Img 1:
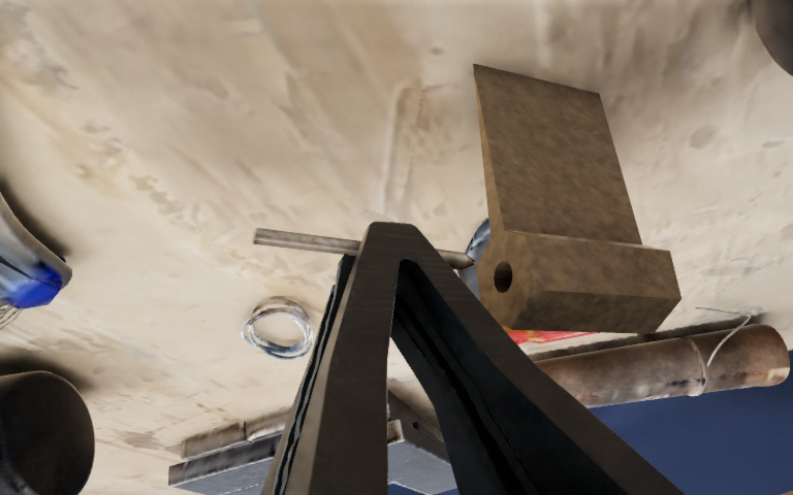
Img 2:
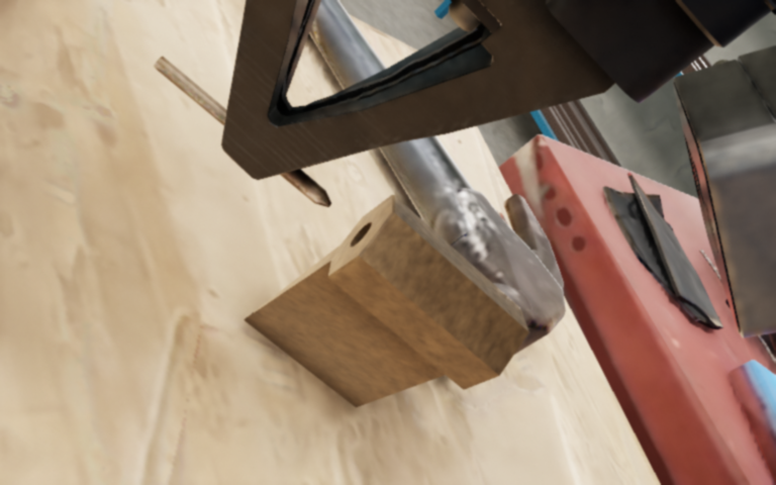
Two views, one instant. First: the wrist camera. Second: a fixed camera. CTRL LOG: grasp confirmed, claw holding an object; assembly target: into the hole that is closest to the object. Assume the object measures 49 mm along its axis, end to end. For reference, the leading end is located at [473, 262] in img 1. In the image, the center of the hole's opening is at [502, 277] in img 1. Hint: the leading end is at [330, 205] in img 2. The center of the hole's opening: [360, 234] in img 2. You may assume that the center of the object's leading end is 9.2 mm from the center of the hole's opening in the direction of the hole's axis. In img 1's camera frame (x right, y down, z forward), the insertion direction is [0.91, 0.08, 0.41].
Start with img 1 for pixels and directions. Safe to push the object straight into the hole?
Not yet. Tilt the object's tail end 2 degrees toward the bottom of the picture, pivoting on its leading end. Move the object 2.8 mm toward the bottom of the picture and 1.7 mm further from the camera. Then guide it straight in.
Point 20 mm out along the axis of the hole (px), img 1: [426, 271]
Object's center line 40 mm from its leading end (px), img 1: [298, 241]
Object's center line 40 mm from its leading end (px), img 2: [190, 88]
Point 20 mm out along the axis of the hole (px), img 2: [294, 177]
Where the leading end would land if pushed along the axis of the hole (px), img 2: [359, 231]
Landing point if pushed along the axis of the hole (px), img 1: [508, 265]
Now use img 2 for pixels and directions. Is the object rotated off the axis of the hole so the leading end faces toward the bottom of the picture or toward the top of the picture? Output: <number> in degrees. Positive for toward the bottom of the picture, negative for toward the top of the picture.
-1
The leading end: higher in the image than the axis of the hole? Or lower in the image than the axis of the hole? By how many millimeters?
Higher, 0.5 mm
